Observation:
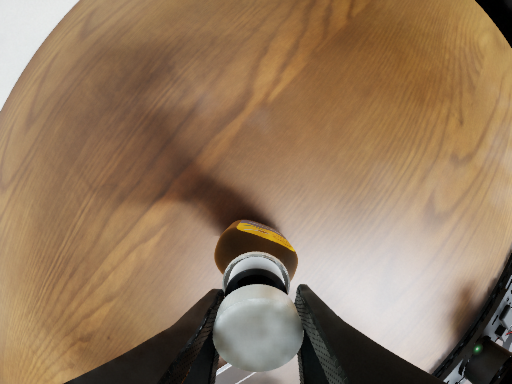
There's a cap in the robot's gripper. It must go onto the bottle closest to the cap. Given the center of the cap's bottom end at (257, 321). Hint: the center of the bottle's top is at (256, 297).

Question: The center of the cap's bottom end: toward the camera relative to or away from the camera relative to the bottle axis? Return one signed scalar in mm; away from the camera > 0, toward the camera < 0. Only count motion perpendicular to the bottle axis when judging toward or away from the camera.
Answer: 7.2
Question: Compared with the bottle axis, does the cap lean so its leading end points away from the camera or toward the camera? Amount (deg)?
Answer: 4° away
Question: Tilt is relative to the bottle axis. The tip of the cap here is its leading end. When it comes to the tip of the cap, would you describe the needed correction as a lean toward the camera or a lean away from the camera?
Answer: Toward
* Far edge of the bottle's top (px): (256, 324)
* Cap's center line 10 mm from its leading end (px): (258, 333)
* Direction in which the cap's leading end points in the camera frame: [-0.01, 0.09, 1.00]
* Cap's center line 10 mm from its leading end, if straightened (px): (257, 335)
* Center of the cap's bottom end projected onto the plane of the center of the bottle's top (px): (257, 313)
